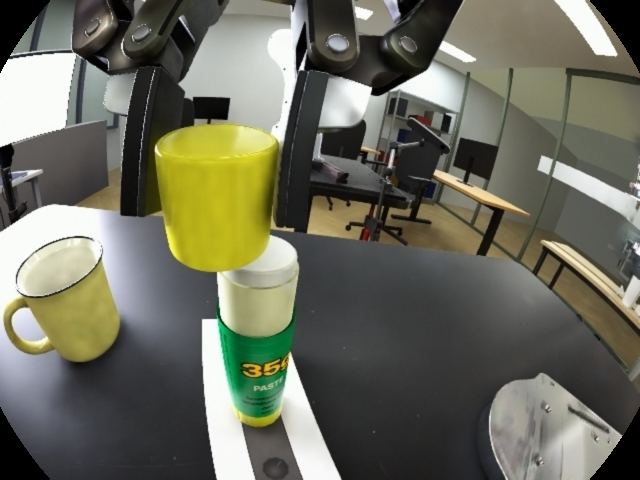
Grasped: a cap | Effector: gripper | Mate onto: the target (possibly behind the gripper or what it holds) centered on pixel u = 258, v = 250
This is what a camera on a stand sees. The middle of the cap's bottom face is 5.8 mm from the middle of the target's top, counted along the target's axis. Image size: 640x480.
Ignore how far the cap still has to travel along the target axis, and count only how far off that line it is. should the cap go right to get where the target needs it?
yes
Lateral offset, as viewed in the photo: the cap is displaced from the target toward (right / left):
Left
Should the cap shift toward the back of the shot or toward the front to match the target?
Toward the back
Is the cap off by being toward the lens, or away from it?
Toward the lens, 1.5 mm.
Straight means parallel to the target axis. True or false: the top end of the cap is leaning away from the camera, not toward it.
False
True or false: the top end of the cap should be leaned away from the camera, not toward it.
True
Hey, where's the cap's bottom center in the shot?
(218, 234)
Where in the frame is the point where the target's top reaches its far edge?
(257, 232)
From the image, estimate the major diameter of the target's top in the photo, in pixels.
79
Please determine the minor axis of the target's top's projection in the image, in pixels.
40
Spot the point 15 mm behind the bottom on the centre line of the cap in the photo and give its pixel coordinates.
(216, 189)
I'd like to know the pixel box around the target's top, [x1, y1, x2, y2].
[219, 232, 298, 272]
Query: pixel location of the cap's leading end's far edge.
(222, 206)
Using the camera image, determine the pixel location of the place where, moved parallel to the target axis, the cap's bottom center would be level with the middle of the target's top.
(219, 251)
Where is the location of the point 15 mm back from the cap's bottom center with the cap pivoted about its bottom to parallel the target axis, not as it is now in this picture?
(219, 184)
